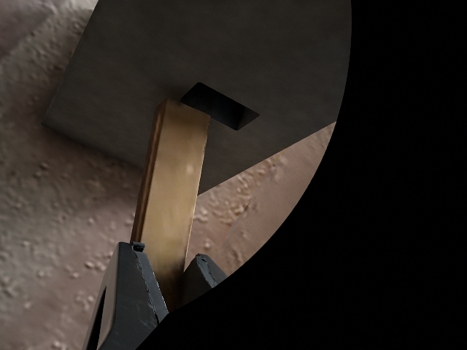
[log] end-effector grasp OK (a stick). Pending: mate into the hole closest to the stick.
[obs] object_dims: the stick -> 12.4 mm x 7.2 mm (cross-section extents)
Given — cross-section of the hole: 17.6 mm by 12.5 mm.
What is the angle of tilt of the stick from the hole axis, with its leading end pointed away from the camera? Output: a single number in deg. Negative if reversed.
-4
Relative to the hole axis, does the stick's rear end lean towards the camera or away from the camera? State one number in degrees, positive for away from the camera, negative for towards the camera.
4
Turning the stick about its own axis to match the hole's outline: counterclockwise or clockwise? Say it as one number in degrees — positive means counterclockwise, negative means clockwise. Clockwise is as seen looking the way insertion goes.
3
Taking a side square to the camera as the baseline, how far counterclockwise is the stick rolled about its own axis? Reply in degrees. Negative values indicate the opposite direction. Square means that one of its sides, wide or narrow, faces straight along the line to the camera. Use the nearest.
-21
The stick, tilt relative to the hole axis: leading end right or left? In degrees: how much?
9° left
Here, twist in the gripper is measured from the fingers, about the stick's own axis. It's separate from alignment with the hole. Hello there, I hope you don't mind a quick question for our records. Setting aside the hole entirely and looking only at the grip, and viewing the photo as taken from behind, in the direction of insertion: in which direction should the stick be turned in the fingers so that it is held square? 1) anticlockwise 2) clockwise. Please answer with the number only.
1
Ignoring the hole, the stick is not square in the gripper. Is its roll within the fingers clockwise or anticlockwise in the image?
Clockwise
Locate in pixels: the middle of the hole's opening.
[219, 107]
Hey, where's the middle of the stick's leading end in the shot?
[183, 109]
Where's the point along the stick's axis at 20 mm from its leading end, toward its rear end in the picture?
[170, 185]
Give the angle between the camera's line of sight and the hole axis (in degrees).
60
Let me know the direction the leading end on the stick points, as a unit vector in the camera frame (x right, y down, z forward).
[0.13, -0.94, 0.31]
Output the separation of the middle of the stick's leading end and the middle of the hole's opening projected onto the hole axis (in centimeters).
0.27
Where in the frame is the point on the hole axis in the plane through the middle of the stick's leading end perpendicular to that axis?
[216, 116]
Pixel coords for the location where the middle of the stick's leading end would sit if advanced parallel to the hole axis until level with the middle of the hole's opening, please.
[186, 100]
